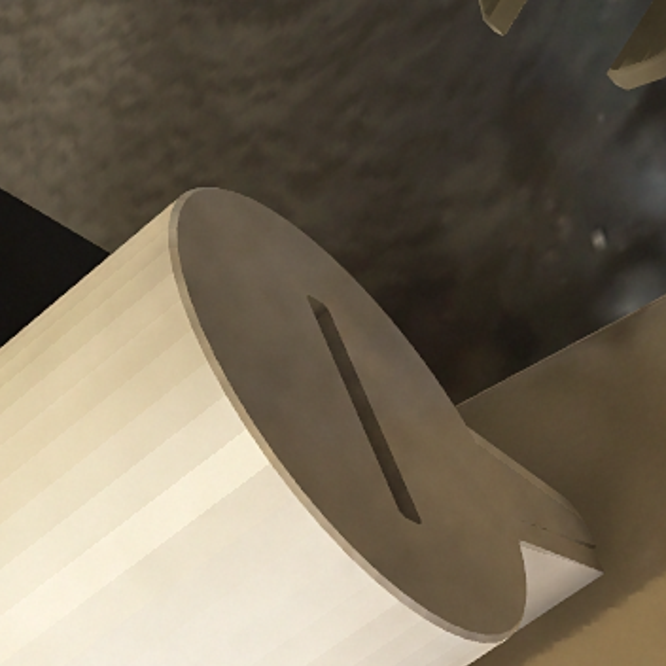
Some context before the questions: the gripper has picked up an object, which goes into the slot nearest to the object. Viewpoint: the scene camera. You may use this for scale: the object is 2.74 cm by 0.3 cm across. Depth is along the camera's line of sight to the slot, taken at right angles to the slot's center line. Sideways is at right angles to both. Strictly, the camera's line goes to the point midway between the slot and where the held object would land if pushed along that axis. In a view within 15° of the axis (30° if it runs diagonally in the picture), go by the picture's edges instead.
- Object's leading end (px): [553, 54]
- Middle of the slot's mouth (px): [362, 405]
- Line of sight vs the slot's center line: 71°
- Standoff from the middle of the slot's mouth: 36.3 mm
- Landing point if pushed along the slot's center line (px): [234, 308]
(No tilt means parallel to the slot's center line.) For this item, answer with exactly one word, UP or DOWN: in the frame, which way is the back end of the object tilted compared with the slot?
UP
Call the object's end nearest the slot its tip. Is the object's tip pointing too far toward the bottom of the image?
Yes
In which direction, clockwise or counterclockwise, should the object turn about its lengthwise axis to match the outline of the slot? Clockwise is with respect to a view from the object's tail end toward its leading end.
Clockwise
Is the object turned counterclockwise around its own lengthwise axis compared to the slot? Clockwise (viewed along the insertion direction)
Yes
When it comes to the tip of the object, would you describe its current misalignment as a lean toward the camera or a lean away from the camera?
Toward
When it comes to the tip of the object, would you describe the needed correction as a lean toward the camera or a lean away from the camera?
Away
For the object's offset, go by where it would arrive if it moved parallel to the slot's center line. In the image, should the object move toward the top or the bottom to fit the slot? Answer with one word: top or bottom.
bottom
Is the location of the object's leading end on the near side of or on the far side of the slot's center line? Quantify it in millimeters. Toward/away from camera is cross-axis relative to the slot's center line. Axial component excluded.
Near side, 12.2 mm
